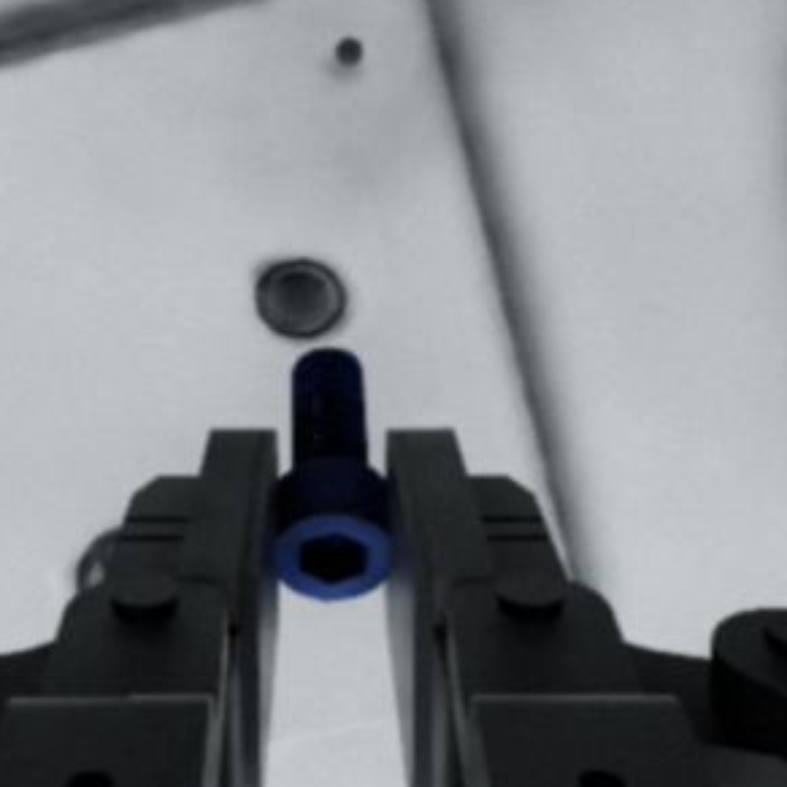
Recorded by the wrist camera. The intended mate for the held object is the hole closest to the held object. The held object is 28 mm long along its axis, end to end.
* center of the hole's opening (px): (299, 299)
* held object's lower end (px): (327, 371)
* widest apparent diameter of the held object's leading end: 72 px
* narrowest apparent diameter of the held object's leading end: 54 px
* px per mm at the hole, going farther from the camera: 7.0
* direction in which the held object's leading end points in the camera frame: [-0.02, -0.56, 0.83]
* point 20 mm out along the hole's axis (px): (297, 377)
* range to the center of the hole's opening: 19.4 cm
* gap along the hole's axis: 22.0 mm
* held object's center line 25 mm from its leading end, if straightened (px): (328, 496)
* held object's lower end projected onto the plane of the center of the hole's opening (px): (326, 286)
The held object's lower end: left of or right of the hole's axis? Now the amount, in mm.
right, 3.4 mm
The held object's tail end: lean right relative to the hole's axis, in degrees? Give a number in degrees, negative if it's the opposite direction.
1
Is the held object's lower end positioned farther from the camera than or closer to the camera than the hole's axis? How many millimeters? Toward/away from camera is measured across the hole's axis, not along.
closer, 1.9 mm
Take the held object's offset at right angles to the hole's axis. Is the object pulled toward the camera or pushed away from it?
pulled
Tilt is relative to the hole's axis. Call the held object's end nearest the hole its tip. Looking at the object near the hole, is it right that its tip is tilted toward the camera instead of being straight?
Yes
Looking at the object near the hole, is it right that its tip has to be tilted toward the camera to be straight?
No
